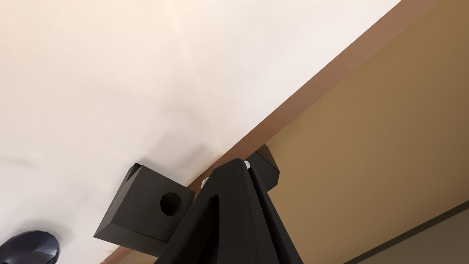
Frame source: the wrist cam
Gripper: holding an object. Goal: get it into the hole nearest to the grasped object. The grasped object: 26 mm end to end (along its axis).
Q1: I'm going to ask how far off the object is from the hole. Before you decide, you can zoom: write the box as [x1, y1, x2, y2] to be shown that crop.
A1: [140, 160, 240, 260]
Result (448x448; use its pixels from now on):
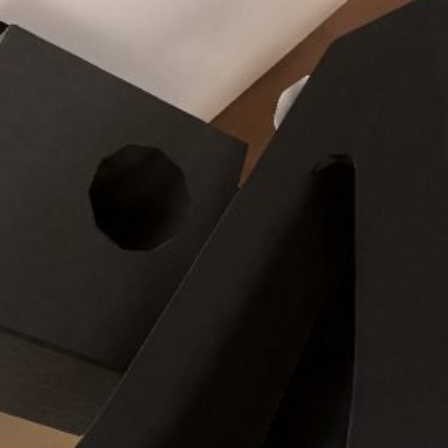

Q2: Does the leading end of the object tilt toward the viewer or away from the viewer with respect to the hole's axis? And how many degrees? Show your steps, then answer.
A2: Leading end at [290, 125]
10 mm back along its center line: [352, 89]
If it were straight, that would be at [353, 85]
The difference has a component of 2.6 px toward the viewer
At about 7.5 px/mm, that's 2.6 / 7.5 = 0.3 mm
Its back end leans asin(0.3 / 10) = 2° that way, so its leading end points away from the viewer
So: away, 2°

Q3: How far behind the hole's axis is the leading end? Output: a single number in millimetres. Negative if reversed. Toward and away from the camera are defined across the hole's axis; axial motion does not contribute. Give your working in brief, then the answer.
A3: Leading end at [290, 125], hole at [141, 196]
Gap along the axis ≈ 16.1 mm
Pushed straight in, it lands at [203, 179]
Its miss has a component of 62.3 px away from the viewer
Scale that way ≈ 8.52 px/mm
Offset = 62.3 / 8.52 = 7.3 mm
So: 7.3

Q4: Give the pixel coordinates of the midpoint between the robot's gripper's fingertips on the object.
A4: [421, 37]

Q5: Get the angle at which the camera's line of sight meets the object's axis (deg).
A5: 40°

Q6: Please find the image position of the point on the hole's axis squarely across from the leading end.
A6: [228, 139]
